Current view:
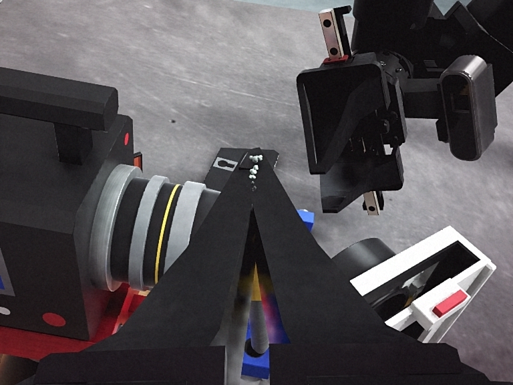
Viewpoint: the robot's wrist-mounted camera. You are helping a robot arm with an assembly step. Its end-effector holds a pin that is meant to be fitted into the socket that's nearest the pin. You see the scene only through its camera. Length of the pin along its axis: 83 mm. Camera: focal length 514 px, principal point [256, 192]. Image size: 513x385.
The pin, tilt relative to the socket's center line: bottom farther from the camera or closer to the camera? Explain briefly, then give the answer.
Bottom at [260, 348]
50 mm back along its center line: [256, 282]
If it were straight, that would be at [282, 268]
The difference has a component of 18.6 px closer to the camera
At about 2.47 px/mm, that's 18.6 / 2.47 = 7.5 mm
Its tail end leans asin(7.5 / 50) = 9° that way, so its bottom points farther from the camera
So: Farther

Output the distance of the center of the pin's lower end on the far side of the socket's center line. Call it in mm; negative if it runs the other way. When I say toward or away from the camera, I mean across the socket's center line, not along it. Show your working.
Bottom at [260, 348], socket at [254, 347]
Gap along the axis ≈ 12.0 mm
Pushed straight in, it lands at [256, 364]
Its miss has a component of 15.5 px closer to the camera
Scale that way ≈ 2.21 px/mm
Offset = 15.5 / 2.21 = 7.0 mm
So: -7.0

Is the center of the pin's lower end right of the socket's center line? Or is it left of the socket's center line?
Right

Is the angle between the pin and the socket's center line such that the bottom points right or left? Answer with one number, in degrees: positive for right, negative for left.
8

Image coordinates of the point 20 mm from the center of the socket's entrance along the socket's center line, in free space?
[261, 320]
